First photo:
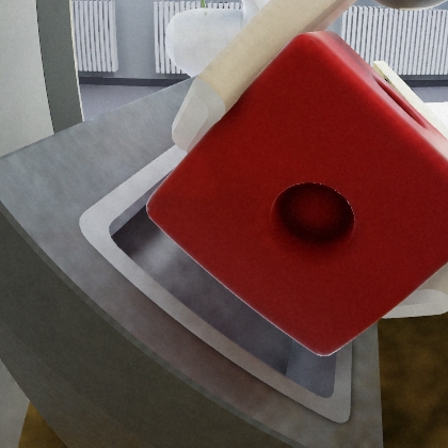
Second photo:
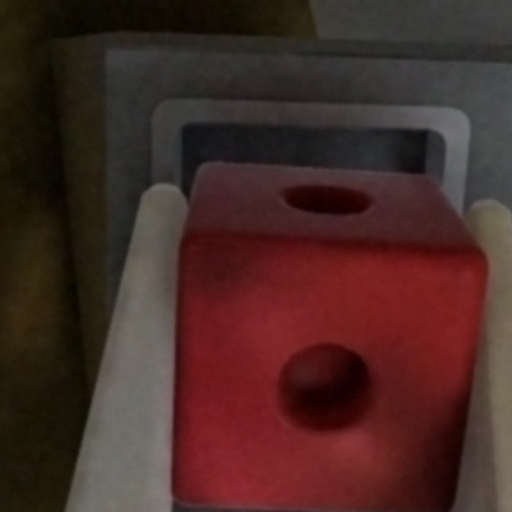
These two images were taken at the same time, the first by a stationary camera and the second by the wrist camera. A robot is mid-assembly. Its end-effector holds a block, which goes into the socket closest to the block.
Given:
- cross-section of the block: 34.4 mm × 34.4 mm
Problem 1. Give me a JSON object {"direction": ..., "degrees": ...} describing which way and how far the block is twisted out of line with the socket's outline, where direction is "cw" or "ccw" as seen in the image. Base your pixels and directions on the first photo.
{"direction": "cw", "degrees": 2}
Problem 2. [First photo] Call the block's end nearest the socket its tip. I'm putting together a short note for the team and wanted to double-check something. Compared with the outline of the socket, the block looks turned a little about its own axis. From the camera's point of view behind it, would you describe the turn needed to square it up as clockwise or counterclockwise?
Counterclockwise
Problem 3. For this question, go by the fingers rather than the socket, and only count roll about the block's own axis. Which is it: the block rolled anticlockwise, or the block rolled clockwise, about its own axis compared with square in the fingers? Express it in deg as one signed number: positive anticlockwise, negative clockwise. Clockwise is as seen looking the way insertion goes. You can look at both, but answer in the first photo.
-1
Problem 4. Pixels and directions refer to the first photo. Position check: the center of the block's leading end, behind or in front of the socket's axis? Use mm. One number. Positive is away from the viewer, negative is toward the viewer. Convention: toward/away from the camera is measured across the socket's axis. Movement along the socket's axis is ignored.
+3.0
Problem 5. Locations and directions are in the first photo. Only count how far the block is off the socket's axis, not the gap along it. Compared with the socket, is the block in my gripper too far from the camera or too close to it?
It's too far from the camera.
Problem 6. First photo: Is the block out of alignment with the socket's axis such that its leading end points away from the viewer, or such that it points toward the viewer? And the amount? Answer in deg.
toward, 1 degree
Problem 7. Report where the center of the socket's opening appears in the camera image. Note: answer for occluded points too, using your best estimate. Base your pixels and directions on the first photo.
[251, 257]
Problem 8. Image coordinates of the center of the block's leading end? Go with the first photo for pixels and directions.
[256, 243]
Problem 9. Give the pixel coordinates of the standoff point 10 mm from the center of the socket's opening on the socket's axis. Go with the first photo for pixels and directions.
[289, 222]
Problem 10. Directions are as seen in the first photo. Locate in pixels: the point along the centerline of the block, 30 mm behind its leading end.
[380, 123]
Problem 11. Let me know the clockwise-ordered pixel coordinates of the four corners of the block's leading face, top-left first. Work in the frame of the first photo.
[135, 212], [214, 148], [336, 257], [322, 365]
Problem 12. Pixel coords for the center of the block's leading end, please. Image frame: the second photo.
[308, 276]
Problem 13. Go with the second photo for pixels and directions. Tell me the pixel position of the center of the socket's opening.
[306, 254]
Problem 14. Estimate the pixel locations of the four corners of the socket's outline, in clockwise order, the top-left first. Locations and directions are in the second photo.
[174, 121], [448, 129], [425, 376], [173, 371]
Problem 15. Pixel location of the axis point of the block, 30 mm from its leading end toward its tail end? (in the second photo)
[322, 371]
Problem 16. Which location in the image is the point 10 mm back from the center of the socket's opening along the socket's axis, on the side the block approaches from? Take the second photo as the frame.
[310, 278]
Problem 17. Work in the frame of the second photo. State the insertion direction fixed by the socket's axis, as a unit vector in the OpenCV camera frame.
[-0.03, -0.28, 0.96]
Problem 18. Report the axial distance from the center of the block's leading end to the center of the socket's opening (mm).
1.0 mm
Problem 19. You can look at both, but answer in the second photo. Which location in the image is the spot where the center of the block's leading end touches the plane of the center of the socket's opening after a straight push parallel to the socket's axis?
[308, 274]
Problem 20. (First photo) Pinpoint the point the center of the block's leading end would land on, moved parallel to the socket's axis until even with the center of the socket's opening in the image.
[253, 246]
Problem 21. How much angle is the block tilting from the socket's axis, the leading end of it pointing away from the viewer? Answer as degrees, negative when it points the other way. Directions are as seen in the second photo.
-1
